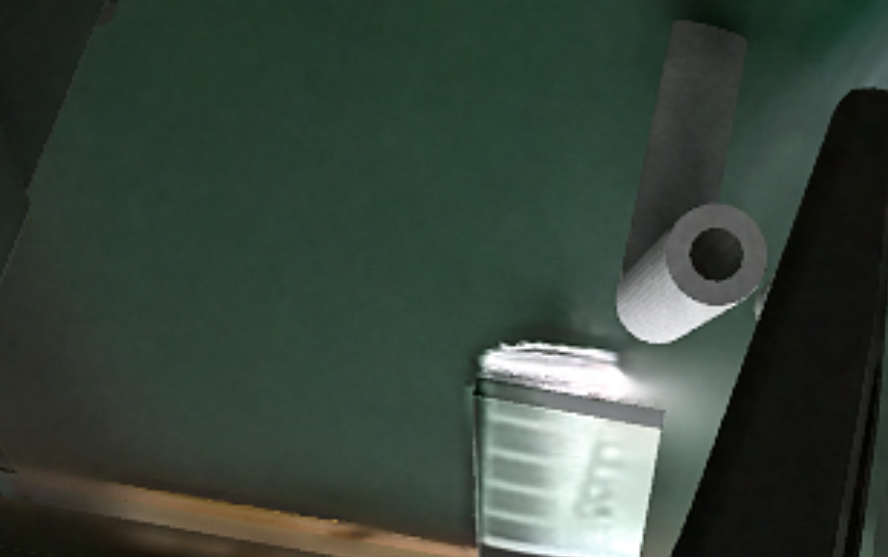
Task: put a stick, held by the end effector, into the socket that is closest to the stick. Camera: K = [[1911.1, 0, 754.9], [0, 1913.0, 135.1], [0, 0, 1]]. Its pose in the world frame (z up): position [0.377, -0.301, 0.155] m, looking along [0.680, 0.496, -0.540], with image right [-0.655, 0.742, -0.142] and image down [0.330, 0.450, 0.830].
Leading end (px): [778, 307]
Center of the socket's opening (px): [716, 254]
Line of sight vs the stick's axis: 12°
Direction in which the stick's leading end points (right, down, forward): [-0.12, 0.25, 0.96]
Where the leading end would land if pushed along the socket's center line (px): [756, 318]

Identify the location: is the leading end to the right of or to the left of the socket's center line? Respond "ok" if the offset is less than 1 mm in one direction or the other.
Right

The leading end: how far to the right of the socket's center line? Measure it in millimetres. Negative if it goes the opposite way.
4.2

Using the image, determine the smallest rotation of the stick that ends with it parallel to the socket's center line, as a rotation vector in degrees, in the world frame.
[-3, 2, -3]

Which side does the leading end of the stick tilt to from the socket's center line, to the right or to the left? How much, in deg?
Unclear from this view: probably between 55° left and 21° right. A closer look or another angle would help.

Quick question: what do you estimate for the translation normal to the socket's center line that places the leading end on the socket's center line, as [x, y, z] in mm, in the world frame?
[0.8, -5.8, -5.2]

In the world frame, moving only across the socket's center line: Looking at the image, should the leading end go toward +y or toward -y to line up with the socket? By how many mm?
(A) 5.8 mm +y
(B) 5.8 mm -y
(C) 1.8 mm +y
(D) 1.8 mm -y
B

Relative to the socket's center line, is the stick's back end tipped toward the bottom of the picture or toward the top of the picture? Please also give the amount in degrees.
Unclear from this view: somewhere between 31° up and 44° down. I'd look again from closer, or from another side.

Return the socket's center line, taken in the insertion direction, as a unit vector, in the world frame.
[0.83, 0.43, -0.35]

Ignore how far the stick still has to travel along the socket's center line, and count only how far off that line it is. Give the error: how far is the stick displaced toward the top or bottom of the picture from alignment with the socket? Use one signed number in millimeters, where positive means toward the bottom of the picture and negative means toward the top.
+6.6 mm

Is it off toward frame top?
No
